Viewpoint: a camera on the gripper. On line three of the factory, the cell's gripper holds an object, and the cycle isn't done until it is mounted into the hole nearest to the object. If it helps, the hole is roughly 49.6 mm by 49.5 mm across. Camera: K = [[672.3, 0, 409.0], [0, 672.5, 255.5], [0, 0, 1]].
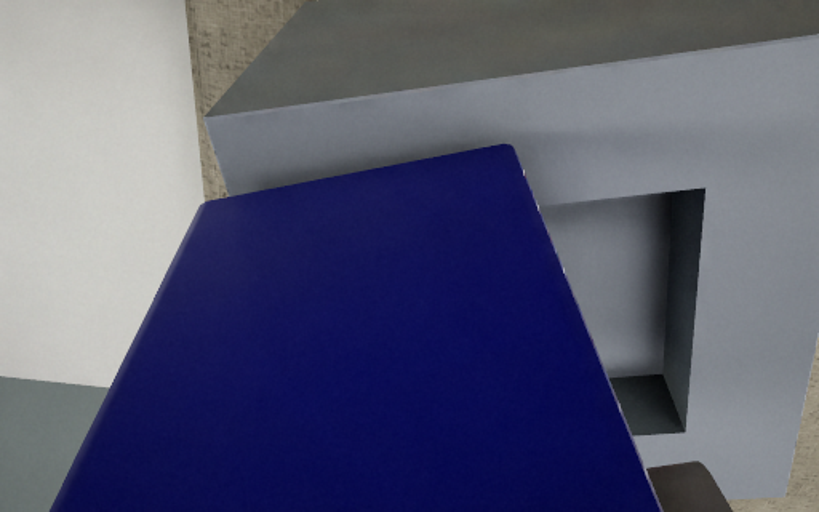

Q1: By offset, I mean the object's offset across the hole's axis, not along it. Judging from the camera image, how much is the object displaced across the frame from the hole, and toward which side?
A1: 24.1 mm toward the left

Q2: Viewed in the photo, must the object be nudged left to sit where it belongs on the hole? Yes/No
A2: No

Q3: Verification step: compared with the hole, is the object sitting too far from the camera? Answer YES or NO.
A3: NO

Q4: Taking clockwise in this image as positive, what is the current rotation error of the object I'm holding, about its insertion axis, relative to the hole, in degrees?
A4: -2°

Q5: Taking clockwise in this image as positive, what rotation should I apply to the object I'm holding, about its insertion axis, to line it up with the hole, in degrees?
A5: +2°

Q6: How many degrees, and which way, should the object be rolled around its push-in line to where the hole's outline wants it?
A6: 2° clockwise.

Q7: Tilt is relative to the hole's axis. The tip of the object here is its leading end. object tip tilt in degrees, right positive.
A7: -5

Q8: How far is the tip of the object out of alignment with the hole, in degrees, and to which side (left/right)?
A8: 5 degrees, left

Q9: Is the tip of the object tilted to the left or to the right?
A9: The tip is tilted to the left.
